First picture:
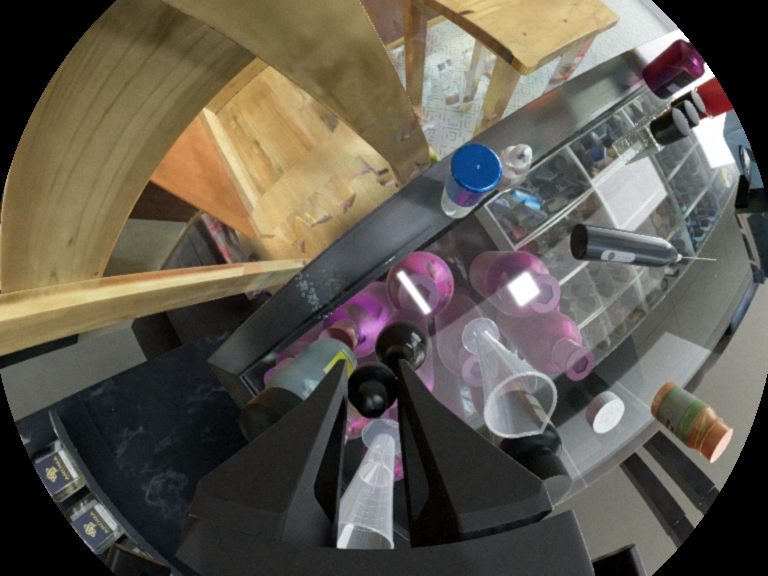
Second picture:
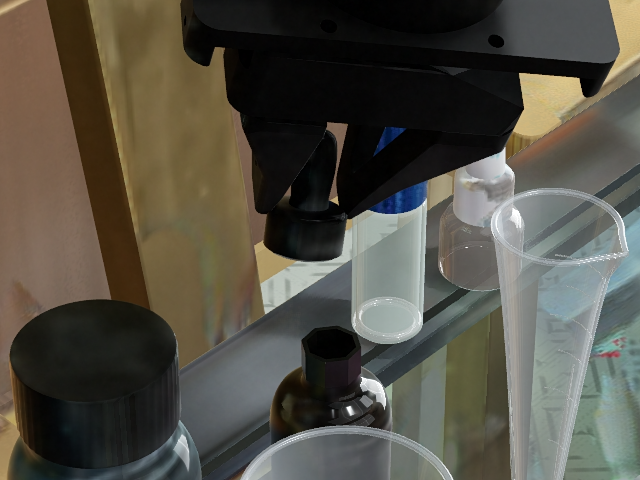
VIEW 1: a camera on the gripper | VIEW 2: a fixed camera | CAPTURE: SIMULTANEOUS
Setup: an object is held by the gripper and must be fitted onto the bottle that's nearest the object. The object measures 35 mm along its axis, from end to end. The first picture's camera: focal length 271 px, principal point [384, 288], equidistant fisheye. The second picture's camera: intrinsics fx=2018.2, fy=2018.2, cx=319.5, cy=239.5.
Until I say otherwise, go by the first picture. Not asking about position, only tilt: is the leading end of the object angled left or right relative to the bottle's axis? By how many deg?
6° left

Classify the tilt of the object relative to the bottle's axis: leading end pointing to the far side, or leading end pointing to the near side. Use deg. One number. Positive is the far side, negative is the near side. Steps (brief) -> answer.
If it were straight, the object would be seen about 30° from end-on
It's seen about 14° from end-on
Its back end leans 30 - 14 = 16° to the near side, so its leading end points to the far side
Answer: +16

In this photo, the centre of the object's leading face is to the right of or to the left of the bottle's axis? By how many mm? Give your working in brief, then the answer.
Leading end at [372, 384], bottle at [396, 364]
Gap along the axis ≈ 31.3 mm
Pushed straight on, it lands at [383, 358]
Its miss has a component of 14.2 px left
Scale that way ≈ 1.76 px/mm
Offset = 14.2 / 1.76 = 8.1 mm
Answer: 8.1 mm left
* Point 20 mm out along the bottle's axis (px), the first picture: [392, 379]
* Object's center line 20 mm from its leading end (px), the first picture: [371, 395]
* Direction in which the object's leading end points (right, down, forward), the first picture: [-0.03, 0.12, 0.99]
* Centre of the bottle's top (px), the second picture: [331, 343]
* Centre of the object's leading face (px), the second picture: [302, 250]
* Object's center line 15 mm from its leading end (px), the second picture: [309, 198]
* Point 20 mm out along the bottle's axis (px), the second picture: [331, 286]
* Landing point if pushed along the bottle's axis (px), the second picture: [303, 340]
